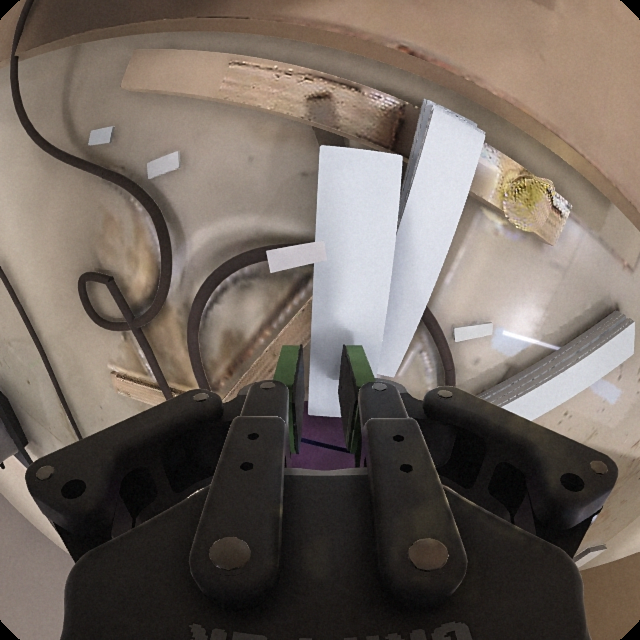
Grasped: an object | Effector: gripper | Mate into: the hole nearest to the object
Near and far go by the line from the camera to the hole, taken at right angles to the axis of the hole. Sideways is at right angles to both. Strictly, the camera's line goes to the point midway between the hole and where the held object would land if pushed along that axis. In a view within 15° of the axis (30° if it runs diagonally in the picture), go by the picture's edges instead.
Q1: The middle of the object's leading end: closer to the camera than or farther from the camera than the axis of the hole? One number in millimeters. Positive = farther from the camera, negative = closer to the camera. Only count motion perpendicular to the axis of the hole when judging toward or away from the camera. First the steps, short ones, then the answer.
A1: Leading end at (338, 416), hole at (330, 446)
Gap along the axis ≈ 7.6 mm
Pushed straight in, it lands at (334, 426)
Its miss has a component of 20.4 px farther from the camera
Scale that way ≈ 1.45 px/mm
Offset = 20.4 / 1.45 = 14.1 mm
Final answer: 14.1

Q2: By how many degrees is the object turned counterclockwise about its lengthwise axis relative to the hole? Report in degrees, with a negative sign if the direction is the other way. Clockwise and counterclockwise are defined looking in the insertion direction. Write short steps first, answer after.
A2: Across its leading end, its midline runs from (307, 415) to (368, 417)
Matched to the hole, that would run from (308, 414) to (368, 418)
So it's rolled about 2° counterclockwise
Final answer: 2

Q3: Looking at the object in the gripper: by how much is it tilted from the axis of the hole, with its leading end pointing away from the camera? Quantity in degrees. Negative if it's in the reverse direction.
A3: -6

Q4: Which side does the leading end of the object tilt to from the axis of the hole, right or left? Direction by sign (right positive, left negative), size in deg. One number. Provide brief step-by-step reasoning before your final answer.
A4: Leading end at (338, 416)
50 mm back along its center line: (346, 322)
If it were straight, that would be at (374, 335)
The difference has a component of 32.0 px left
At about 2.36 px/mm, that's 32.0 / 2.36 = 13.6 mm
Its back end leans asin(13.6 / 50) = 16° that way, so its leading end points right
Final answer: 16
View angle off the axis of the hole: 40°
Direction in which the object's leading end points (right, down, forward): [-0.05, 0.95, 0.31]
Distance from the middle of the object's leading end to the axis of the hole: 14.3 mm
